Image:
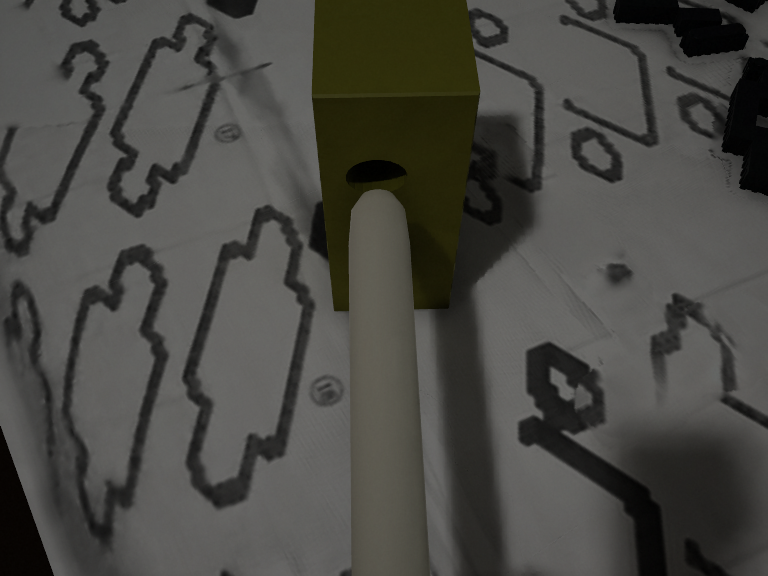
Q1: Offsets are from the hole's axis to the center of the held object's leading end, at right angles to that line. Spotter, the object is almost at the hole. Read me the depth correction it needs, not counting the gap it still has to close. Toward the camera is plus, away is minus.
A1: -3.2 mm
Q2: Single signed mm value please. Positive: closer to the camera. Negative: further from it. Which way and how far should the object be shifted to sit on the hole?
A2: -3.2
